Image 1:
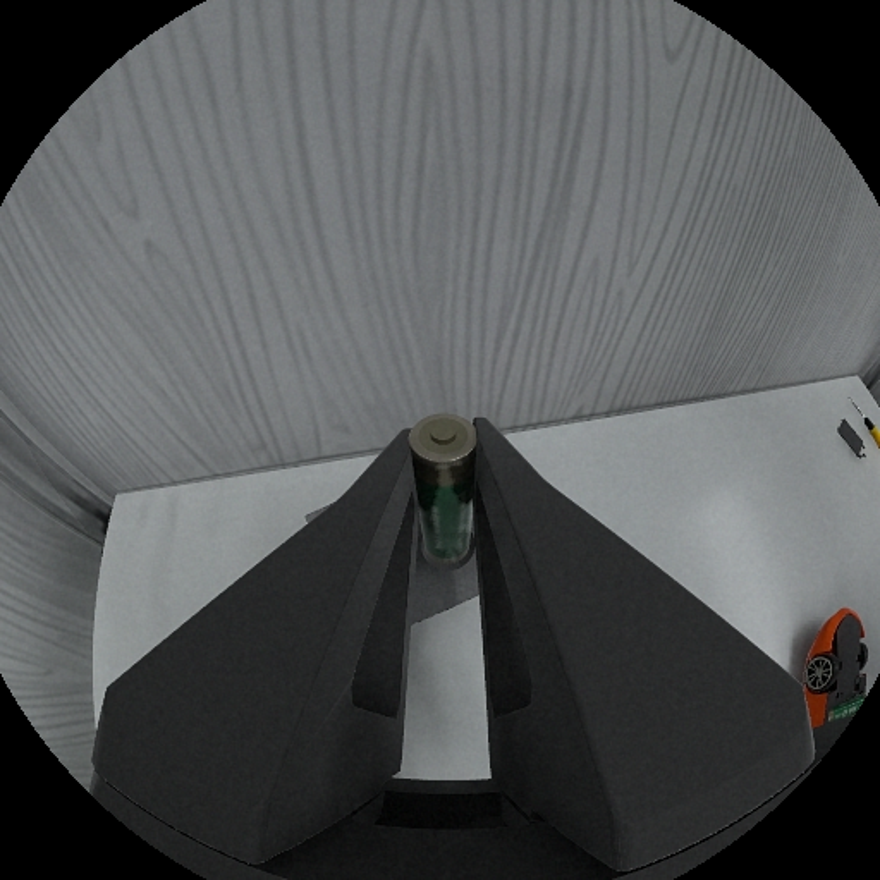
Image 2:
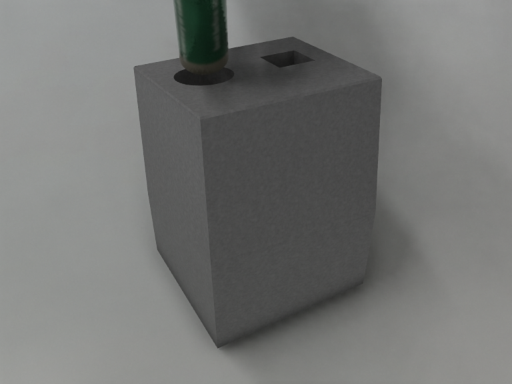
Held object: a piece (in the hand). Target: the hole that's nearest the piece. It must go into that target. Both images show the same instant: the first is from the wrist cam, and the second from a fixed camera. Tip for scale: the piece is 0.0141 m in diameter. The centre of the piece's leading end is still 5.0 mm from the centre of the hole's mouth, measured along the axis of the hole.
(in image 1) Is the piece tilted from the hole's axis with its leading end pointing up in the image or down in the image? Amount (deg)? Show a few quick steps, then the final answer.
Leading end at [446, 544]
50 mm back along its center line: [443, 431]
If it were straight, that would be at [447, 555]
The difference has a component of 128.4 px up in the image
At about 5.42 px/mm, that's 128.4 / 5.42 = 23.7 mm
Its tail end leans asin(23.7 / 50) = 28° that way, so its leading end points down in the image
Answer: down, 28 degrees
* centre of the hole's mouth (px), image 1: [448, 544]
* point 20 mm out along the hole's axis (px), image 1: [448, 547]
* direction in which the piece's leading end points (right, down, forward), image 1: [0.03, 0.69, 0.72]
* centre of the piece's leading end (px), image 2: [204, 58]
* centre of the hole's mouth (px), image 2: [204, 75]
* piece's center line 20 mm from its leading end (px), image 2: [200, 5]
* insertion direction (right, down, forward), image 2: [0.03, 0.88, 0.47]
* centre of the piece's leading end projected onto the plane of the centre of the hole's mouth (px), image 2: [205, 75]
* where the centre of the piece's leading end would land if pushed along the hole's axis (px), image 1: [446, 544]
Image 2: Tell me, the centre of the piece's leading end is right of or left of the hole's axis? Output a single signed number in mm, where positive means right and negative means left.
0.4
